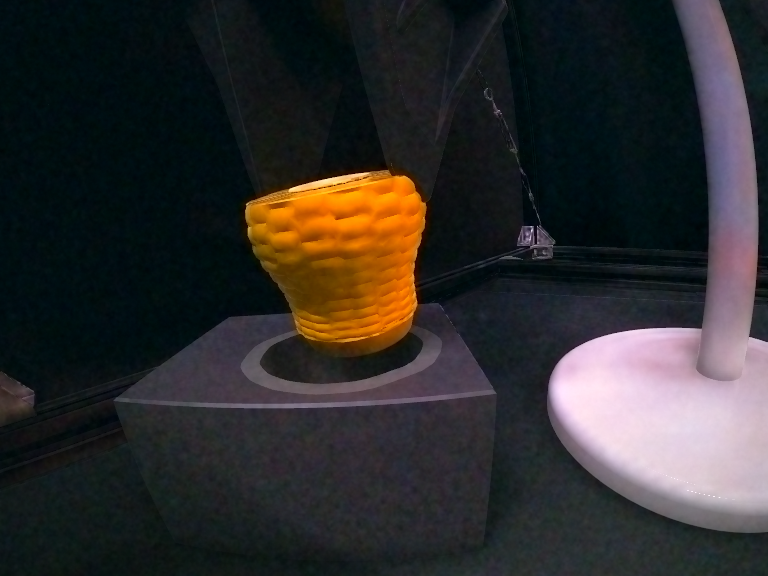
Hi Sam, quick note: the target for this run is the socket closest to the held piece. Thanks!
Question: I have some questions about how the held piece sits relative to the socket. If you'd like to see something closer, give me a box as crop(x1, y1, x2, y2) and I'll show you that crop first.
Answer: crop(150, 100, 530, 480)
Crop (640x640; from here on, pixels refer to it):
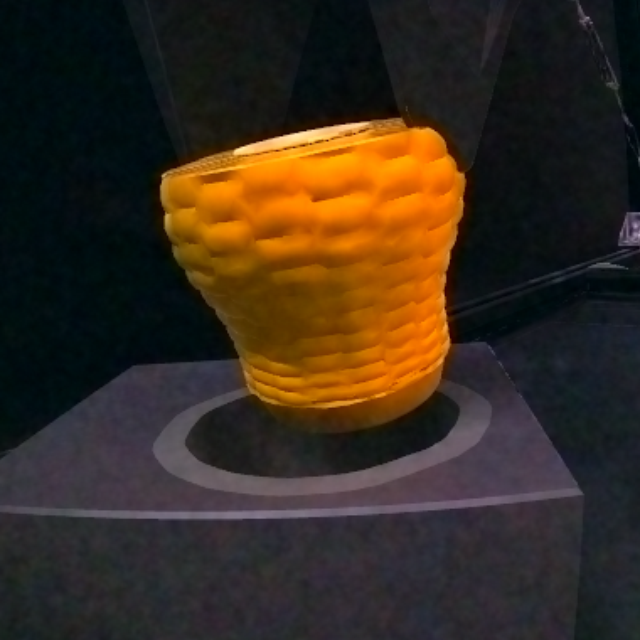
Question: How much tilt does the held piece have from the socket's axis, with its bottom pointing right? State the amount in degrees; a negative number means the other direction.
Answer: 6.6
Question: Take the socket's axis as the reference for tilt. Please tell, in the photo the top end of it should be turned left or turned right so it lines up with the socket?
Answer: right
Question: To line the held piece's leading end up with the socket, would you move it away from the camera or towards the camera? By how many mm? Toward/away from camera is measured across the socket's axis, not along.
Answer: Towards, 4.7 mm
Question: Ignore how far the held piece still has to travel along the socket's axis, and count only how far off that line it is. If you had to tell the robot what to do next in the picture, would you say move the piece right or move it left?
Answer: I'd say move it left.
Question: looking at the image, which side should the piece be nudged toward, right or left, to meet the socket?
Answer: left
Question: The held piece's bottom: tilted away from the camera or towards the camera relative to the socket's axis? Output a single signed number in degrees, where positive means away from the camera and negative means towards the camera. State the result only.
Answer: 10.1
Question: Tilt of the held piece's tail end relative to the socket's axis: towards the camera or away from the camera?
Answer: Towards
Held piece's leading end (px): (354, 387)
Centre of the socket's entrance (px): (321, 418)
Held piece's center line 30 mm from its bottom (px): (310, 180)
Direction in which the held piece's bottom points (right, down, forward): [0.16, 0.92, 0.36]
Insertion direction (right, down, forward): [0.07, 0.98, 0.19]
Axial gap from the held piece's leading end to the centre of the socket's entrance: 2.6 mm
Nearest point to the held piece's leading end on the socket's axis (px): (319, 401)
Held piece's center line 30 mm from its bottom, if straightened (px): (336, 175)
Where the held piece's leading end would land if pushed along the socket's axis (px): (356, 404)
